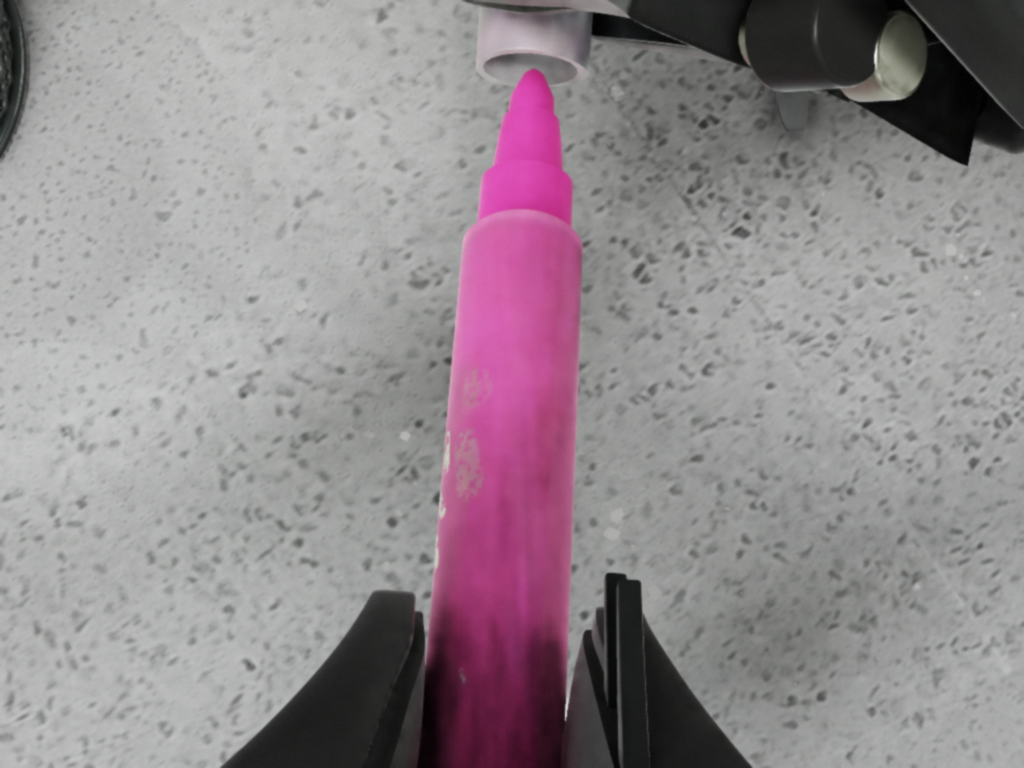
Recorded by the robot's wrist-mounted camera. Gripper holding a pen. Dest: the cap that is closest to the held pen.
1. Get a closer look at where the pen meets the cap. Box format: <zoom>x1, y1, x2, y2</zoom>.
<zoom>340, 0, 650, 310</zoom>
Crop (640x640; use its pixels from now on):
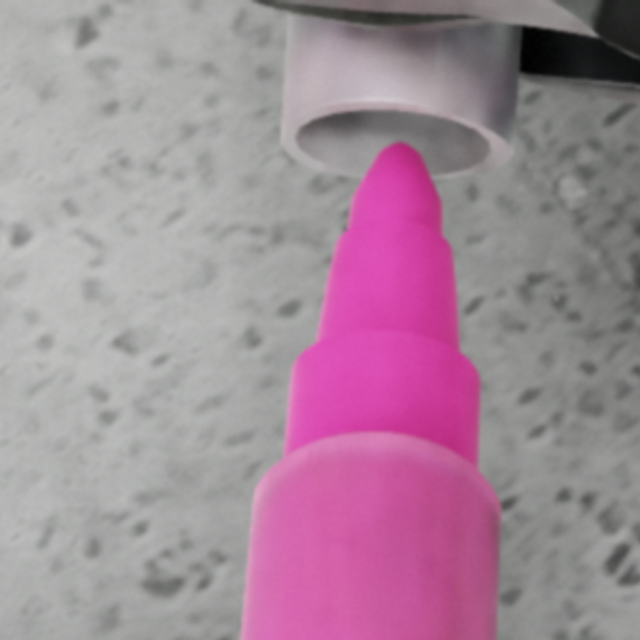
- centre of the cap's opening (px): [393, 144]
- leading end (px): [400, 147]
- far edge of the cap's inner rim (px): [391, 176]
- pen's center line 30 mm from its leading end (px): [374, 570]
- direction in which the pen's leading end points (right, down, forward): [0.06, -0.93, 0.37]
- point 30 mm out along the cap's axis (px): [364, 609]
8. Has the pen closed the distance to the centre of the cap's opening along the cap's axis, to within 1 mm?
yes
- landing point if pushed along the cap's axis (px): [401, 140]
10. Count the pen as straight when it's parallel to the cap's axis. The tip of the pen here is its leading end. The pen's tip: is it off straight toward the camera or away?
Away, by 17°.
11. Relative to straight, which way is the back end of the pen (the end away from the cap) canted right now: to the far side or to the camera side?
Camera side
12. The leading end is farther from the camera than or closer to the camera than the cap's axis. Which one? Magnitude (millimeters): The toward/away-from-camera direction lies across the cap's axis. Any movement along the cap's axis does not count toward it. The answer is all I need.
closer, 0.9 mm
